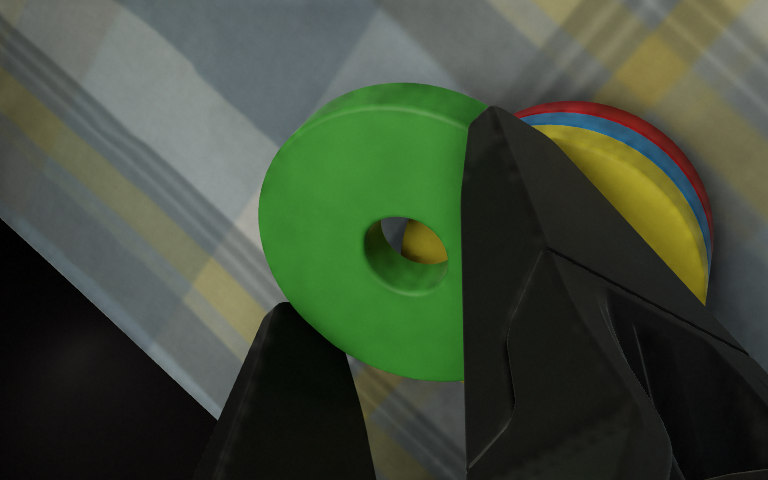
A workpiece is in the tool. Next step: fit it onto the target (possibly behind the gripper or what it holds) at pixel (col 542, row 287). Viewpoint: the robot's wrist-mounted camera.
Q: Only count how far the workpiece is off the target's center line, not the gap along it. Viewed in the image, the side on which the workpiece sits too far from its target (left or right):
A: Left
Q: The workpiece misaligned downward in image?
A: No
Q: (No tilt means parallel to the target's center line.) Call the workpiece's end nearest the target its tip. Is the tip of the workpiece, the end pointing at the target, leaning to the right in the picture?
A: No
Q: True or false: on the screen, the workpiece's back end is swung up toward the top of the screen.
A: False
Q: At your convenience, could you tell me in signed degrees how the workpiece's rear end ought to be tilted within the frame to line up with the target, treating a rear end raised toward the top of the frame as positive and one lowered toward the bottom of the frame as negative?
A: +11°
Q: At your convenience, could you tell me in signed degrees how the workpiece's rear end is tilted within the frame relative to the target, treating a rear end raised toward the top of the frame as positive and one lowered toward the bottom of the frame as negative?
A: -11°
